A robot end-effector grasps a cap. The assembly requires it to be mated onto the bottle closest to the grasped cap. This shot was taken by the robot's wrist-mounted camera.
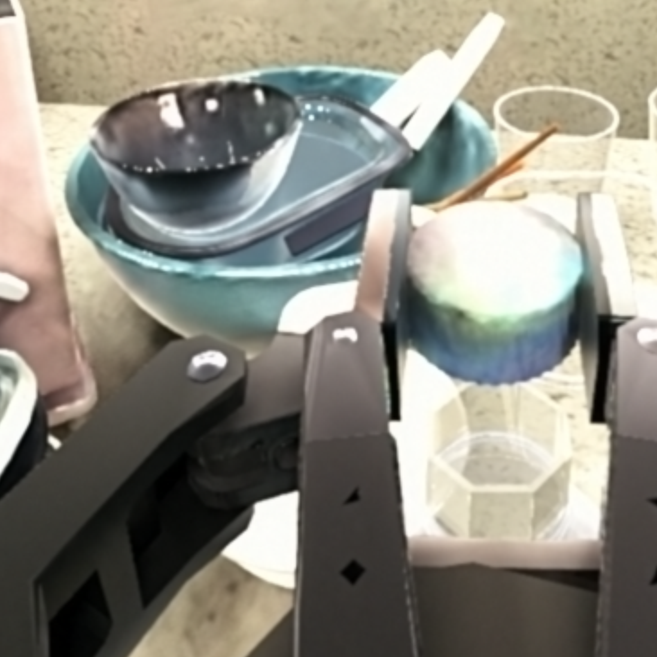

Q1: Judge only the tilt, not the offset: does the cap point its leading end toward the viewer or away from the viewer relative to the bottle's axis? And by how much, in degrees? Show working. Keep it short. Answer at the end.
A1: If it were straight, the cap would be seen about 51° from end-on
It's seen about 47° from end-on
Its top leans 51 - 47 = 4° toward the viewer, so its leading end points away from the viewer
=> away, 4 deg

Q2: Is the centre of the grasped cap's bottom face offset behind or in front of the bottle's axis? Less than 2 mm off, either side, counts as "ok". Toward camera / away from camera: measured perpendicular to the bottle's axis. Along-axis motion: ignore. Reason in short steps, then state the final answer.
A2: Leading end at [492, 316], bottle at [498, 431]
Gap along the axis ≈ 18.4 mm
Pushed straight on, it lands at [489, 393]
Its miss has a component of 37.0 px away from the viewer
Scale that way ≈ 4.01 px/mm
Offset = 37.0 / 4.01 = 9.2 mm
=> behind

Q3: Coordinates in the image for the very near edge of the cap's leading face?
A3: [488, 388]

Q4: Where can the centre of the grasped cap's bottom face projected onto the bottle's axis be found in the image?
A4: [502, 351]

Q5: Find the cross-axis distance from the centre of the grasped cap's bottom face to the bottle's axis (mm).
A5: 9.4 mm
